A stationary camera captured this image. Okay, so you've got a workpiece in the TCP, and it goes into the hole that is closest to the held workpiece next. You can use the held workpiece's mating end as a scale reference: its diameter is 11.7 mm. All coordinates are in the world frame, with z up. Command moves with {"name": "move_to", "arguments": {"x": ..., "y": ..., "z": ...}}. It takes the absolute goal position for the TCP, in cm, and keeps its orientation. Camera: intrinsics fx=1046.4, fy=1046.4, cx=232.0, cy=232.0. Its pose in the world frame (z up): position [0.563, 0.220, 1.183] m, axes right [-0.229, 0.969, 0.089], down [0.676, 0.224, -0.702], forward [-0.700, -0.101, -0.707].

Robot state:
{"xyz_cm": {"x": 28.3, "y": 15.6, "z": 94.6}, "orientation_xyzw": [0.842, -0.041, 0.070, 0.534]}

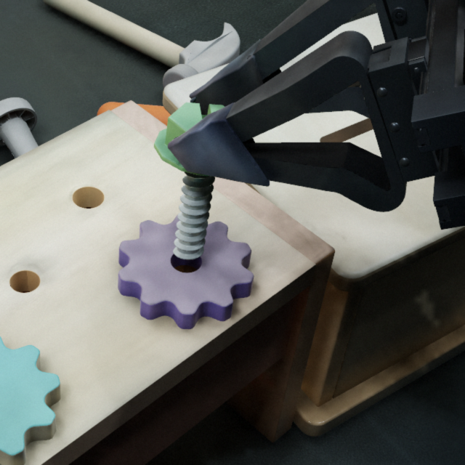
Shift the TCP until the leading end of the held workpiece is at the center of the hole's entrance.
{"name": "move_to", "arguments": {"x": 28.3, "y": 15.6, "z": 94.2}}
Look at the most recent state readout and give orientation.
[0.842, -0.041, 0.070, 0.534]
